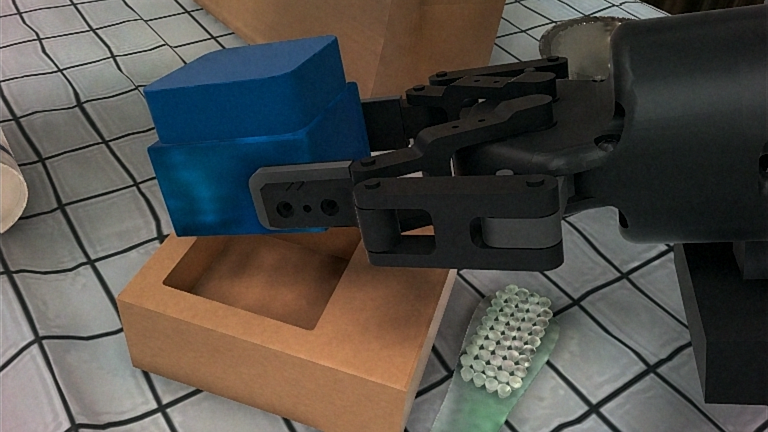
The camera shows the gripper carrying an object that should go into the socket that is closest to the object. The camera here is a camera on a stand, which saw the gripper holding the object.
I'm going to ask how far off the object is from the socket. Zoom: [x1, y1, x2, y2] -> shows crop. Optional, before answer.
[110, 0, 510, 400]
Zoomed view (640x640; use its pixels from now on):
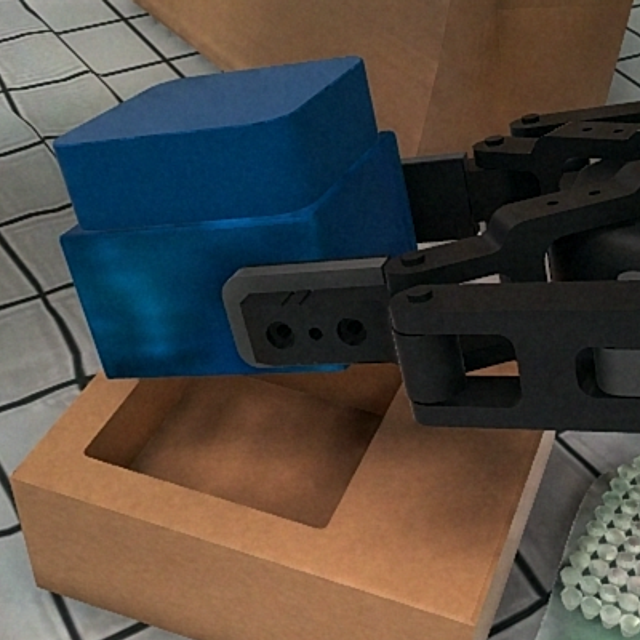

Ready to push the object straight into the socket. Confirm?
No. Tilt the object's top 13 degrees right and 17 degrees to the near side, pivoting on its lower end. Turn it 4 degrees clockwise, as seen from its top. Move the object 4.6 mm left and 9.2 mm to the near side. Then slide it straight in.

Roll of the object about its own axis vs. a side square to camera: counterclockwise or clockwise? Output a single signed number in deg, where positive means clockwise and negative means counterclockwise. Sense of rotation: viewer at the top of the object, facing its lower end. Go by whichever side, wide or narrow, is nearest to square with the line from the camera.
28

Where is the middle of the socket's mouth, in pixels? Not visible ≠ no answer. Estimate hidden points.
(257, 405)

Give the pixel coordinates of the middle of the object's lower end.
(272, 316)

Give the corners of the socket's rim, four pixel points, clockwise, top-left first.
(201, 303), (412, 362), (324, 531), (80, 454)

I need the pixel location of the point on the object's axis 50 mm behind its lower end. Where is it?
(222, 126)

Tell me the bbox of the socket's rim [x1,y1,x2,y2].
[80, 303, 412, 531]

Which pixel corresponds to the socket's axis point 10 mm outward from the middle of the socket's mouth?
(256, 377)

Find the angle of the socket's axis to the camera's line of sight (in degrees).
46 degrees

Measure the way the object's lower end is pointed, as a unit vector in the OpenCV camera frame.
[0.17, 0.89, 0.43]

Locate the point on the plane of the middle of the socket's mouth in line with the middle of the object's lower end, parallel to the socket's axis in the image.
(273, 381)
